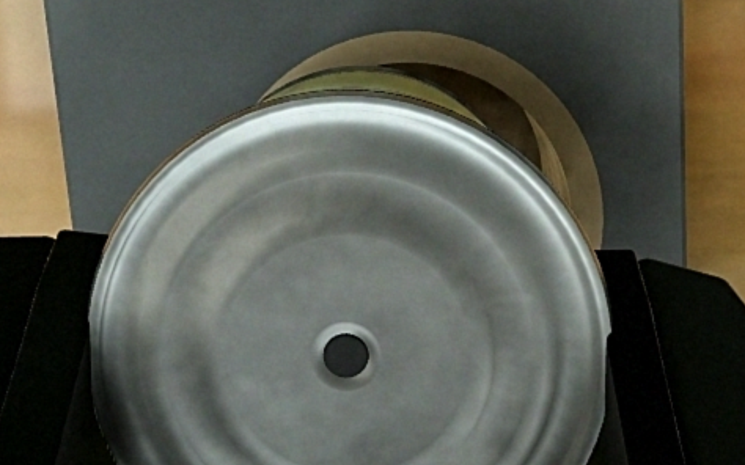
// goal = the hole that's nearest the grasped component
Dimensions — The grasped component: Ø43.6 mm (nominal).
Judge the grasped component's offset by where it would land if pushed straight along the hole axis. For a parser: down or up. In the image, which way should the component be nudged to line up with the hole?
down
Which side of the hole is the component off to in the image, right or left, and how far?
Left, 6.3 mm
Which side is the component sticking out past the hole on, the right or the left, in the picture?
left
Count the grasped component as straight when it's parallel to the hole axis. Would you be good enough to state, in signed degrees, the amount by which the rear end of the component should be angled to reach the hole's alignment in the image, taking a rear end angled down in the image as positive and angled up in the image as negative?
+3.6°
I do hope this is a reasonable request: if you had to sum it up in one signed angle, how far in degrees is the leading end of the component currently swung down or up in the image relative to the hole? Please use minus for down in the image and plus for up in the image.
-3.6°
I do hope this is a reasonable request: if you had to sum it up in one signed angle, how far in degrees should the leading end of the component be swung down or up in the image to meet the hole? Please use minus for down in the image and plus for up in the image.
+3.6°
